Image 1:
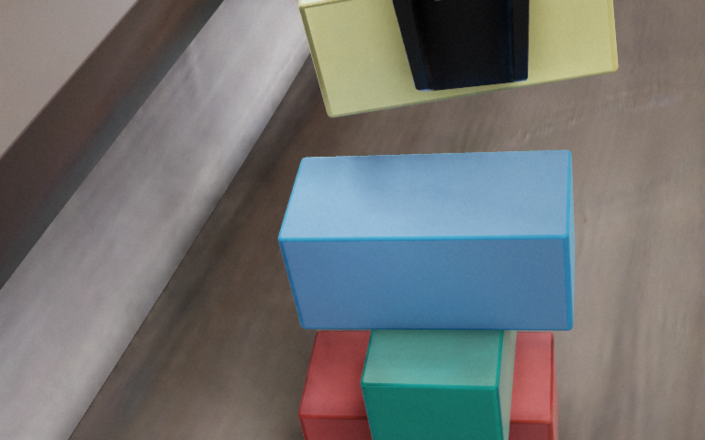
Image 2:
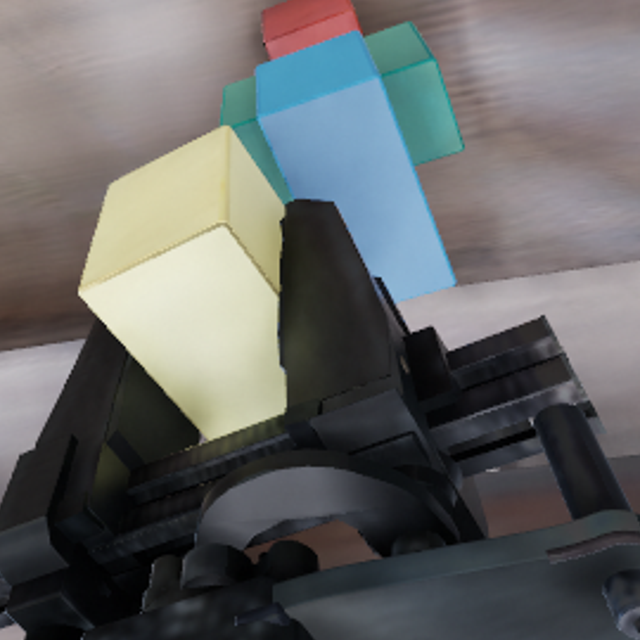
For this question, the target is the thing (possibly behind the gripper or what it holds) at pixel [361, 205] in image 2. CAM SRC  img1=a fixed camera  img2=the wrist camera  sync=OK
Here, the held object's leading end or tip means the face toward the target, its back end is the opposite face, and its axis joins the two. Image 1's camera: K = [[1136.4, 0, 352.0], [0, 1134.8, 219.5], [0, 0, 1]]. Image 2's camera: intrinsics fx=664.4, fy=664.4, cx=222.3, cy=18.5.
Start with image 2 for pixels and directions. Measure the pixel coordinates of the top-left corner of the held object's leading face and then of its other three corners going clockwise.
[106, 182], [228, 120], [369, 327], [258, 373]
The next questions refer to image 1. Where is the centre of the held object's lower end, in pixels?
[466, 60]
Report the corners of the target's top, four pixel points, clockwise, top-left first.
[300, 155], [572, 147], [571, 237], [274, 240]
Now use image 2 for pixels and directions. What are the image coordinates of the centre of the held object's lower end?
[244, 258]
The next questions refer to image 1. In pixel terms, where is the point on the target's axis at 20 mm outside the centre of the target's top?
[415, 116]
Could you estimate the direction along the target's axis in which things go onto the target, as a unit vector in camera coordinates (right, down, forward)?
[0.15, 0.75, 0.64]
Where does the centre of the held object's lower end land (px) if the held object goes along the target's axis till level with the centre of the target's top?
[473, 120]
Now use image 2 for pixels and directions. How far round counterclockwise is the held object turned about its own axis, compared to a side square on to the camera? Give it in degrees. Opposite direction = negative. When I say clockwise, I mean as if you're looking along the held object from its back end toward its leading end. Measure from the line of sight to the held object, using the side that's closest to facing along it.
29
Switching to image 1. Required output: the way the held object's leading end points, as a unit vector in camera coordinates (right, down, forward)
[0.20, 0.74, 0.64]
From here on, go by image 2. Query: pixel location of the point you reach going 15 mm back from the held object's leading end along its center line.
[245, 316]
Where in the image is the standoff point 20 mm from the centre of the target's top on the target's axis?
[376, 265]
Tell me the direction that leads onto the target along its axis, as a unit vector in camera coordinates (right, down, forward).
[0.05, -0.34, 0.94]
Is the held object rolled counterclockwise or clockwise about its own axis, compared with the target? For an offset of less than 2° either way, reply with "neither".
counterclockwise
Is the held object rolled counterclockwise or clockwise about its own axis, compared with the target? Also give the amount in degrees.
8° counterclockwise
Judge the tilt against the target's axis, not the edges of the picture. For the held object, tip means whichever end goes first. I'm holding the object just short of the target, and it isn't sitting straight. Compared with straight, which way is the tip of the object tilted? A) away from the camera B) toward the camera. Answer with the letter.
B
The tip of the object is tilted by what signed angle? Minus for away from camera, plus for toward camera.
+3°
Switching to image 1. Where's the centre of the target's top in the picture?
[426, 193]
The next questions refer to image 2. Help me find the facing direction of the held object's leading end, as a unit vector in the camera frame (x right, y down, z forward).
[0.01, -0.39, 0.92]
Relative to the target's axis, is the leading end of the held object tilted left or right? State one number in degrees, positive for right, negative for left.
-1
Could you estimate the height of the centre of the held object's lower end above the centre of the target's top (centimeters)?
1.6
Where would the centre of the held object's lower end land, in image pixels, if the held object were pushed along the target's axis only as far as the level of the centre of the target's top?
[245, 211]
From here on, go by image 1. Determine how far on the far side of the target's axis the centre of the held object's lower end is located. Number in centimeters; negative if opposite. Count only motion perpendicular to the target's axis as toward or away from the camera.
2.4
